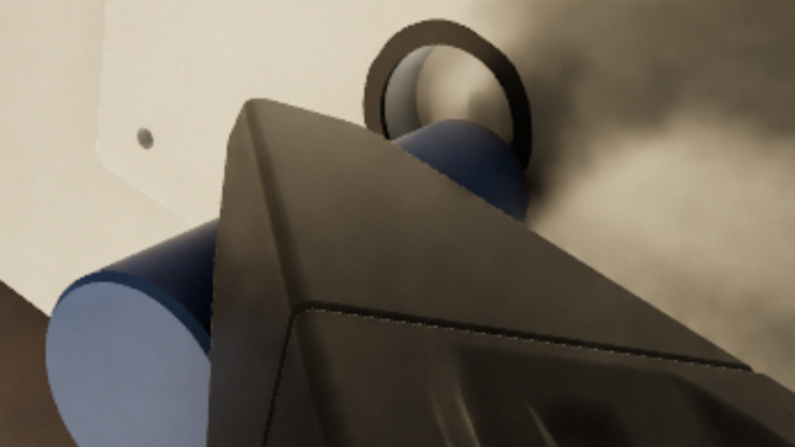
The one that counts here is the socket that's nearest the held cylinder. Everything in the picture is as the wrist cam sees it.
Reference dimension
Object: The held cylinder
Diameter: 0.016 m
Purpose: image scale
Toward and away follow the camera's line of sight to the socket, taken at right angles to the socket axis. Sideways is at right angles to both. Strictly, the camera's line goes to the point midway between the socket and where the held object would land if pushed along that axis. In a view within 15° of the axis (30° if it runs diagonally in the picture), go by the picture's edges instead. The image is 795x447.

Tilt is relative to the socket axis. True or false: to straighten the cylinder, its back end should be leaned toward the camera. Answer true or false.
false
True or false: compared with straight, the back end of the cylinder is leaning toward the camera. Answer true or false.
true
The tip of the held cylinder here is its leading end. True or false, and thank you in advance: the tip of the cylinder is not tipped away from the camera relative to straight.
False
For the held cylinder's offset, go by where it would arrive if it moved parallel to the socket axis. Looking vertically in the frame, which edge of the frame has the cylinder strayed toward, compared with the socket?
The bottom edge
